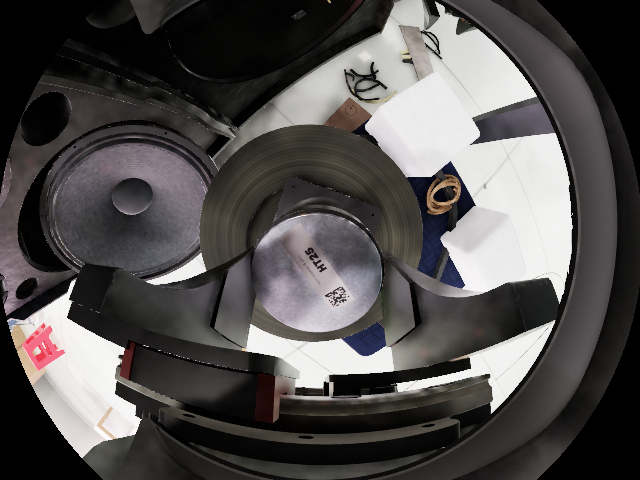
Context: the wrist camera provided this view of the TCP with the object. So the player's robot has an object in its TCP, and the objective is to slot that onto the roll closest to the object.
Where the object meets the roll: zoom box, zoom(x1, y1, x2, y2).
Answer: zoom(80, 20, 470, 410)
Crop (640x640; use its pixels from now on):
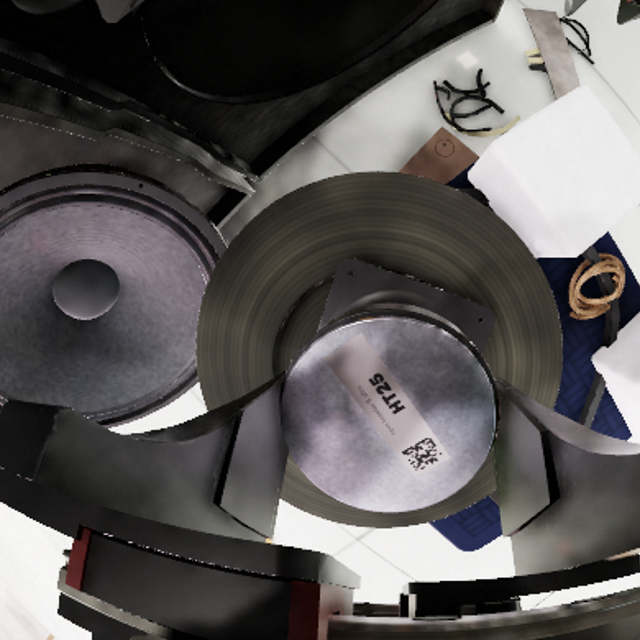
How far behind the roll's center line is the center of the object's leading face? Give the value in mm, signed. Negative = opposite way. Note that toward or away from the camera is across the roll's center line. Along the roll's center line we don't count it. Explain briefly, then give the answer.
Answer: Leading end at (393,358), roll at (373,374)
Gap along the axis ≈ 1.3 mm
Pushed straight on, it lands at (394,357)
Its miss has a component of 20.5 px toward the viewer
Scale that way ≈ 1.67 px/mm
Offset = 20.5 / 1.67 = 12.3 mm
Final answer: -12.3
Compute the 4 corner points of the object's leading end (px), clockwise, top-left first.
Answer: (342,254), (497,311), (438,448), (298,401)
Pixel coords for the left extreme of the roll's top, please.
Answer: (194,343)
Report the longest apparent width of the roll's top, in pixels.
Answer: 369 px
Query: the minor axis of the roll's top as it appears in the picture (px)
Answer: 355 px
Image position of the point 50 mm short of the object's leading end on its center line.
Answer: (391,389)
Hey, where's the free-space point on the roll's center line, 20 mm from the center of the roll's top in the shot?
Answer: (370,386)
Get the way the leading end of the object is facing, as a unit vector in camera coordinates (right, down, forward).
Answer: [0.03, -0.28, 0.96]
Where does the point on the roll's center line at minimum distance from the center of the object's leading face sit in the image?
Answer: (372,375)
